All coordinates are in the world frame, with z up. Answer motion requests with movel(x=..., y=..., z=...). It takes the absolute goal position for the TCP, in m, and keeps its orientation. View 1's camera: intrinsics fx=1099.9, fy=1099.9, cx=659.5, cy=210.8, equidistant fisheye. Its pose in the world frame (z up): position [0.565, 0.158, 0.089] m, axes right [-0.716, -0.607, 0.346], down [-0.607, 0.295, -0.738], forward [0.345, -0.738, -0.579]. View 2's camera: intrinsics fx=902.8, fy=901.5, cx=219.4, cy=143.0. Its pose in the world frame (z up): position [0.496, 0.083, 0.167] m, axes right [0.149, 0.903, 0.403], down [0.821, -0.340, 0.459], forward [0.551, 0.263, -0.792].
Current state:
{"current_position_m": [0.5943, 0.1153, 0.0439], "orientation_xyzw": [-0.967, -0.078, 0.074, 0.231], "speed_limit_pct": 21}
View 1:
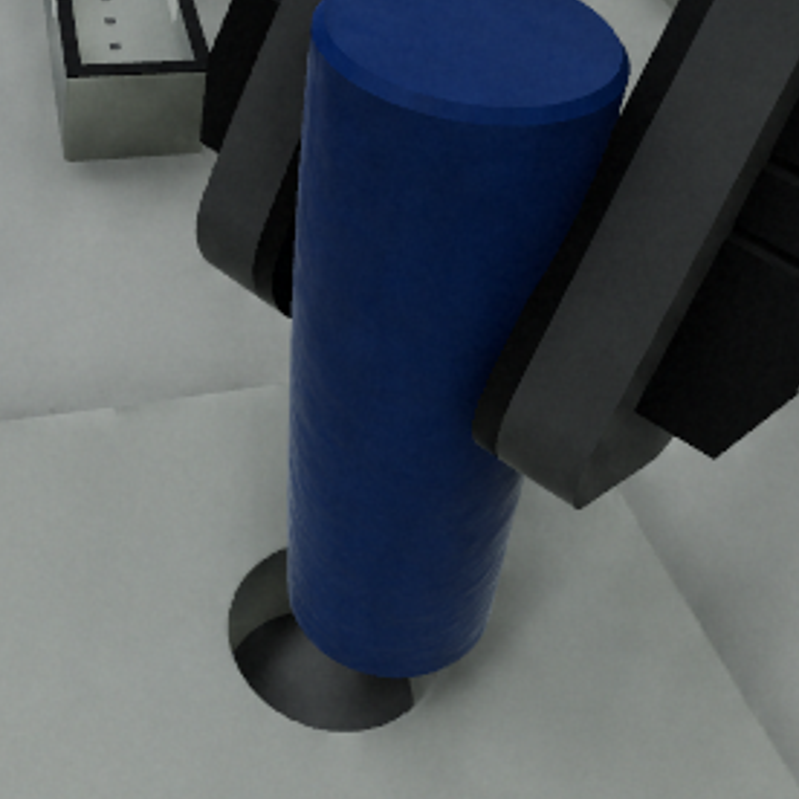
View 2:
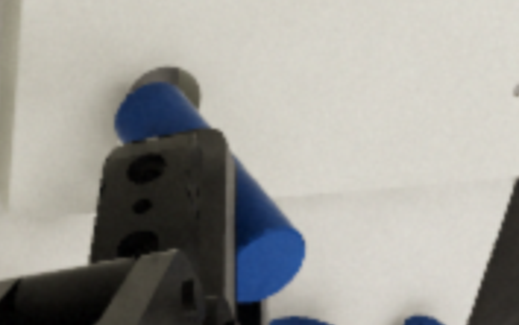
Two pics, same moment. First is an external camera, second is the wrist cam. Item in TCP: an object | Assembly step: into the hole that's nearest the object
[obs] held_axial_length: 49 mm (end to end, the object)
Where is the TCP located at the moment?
[0.5943, 0.1153, 0.0439]
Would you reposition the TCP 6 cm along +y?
movel(x=0.5943, y=0.1753, z=0.0439)
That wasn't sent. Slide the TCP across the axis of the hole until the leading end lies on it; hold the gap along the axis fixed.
movel(x=0.5953, y=0.1194, z=0.0439)
